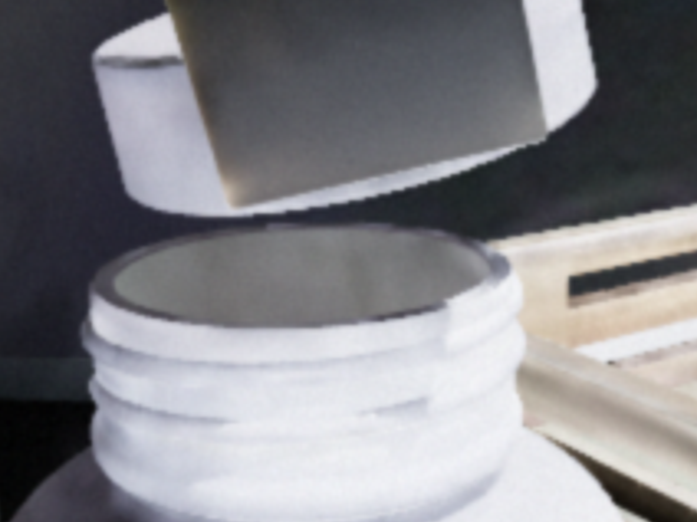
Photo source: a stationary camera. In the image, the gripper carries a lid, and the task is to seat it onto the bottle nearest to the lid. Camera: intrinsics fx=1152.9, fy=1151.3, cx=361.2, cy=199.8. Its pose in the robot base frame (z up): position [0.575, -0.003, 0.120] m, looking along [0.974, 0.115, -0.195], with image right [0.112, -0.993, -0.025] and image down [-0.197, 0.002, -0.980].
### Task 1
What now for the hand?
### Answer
Tilt the lid's rear end 11° to the right and 7° away from the viewer, pivoting on its bottom. Move the lid 5 mm to the left and 3 mm toward the viewer. Then guide it straight on.

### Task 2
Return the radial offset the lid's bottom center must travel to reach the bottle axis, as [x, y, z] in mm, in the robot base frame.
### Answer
[-3.6, 4.5, 0.0]

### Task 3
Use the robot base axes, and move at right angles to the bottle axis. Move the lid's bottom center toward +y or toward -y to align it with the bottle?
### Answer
+y
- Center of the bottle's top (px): [303, 266]
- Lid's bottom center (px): [357, 125]
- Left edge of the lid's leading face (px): [128, 176]
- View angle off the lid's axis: 76°
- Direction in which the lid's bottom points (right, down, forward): [0.22, 0.93, 0.31]
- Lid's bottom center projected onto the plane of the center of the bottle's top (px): [361, 256]
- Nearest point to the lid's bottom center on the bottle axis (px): [298, 131]
